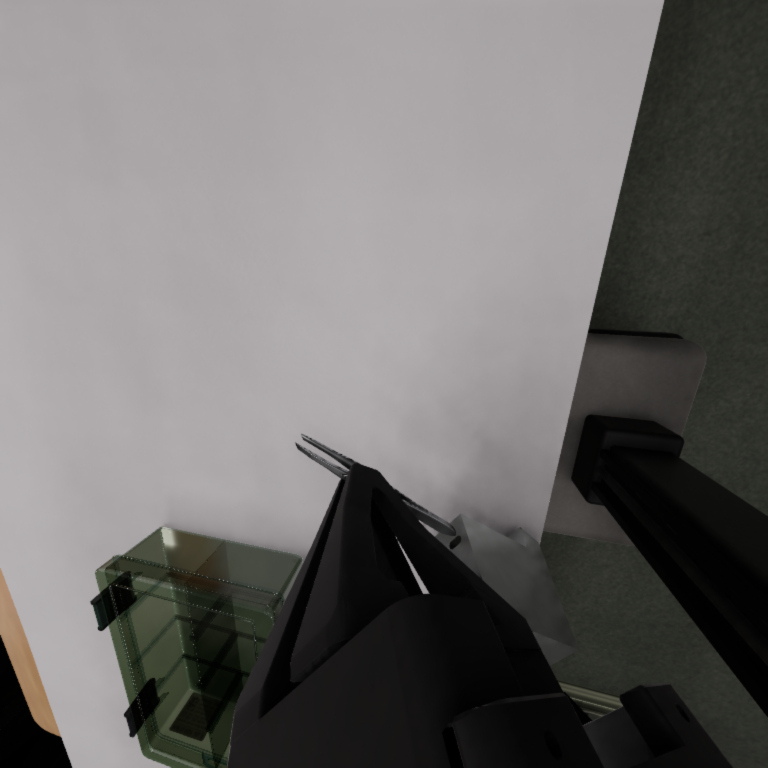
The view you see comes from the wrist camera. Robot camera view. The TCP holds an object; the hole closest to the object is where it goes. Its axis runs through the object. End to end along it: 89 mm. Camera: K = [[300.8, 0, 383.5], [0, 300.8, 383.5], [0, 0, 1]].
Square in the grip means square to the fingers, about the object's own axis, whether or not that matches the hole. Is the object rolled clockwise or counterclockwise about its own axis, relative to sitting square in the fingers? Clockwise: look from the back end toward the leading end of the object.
clockwise

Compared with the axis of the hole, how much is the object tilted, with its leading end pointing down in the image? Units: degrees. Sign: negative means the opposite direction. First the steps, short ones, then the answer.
Leading end at [455, 534]
50 mm back along its center line: [370, 483]
If it were straight, that would be at [370, 493]
The difference has a component of 9.0 px up in the image
At about 2.34 px/mm, that's 9.0 / 2.34 = 3.8 mm
Its back end leans asin(3.8 / 50) = 4° that way, so its leading end points down in the image
Answer: 4

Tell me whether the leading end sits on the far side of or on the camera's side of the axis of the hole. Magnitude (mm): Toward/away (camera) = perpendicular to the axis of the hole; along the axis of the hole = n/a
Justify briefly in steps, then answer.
Leading end at [455, 534], hole at [455, 542]
Gap along the axis ≈ 1.0 mm
Pushed straight in, it lands at [456, 534]
Its miss has a component of 0.9 px away from the camera
Scale that way ≈ 1.44 px/mm
Offset = 0.9 / 1.44 = 0.6 mm
Answer: far side, 0.6 mm

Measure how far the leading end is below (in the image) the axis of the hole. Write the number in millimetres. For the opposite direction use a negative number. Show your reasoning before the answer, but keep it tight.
Leading end at [455, 534], hole at [455, 542]
Gap along the axis ≈ 1.0 mm
Pushed straight in, it lands at [456, 534]
Its miss has a component of 7.5 px up in the image
Scale that way ≈ 2.21 px/mm
Offset = 7.5 / 2.21 = 3.4 mm
Answer: -3.4

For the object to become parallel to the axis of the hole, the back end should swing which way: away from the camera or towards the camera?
towards

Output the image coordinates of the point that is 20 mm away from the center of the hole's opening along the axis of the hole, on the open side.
[423, 527]

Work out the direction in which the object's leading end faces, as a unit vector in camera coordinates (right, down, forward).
[0.82, 0.55, 0.16]

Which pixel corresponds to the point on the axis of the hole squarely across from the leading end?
[453, 541]
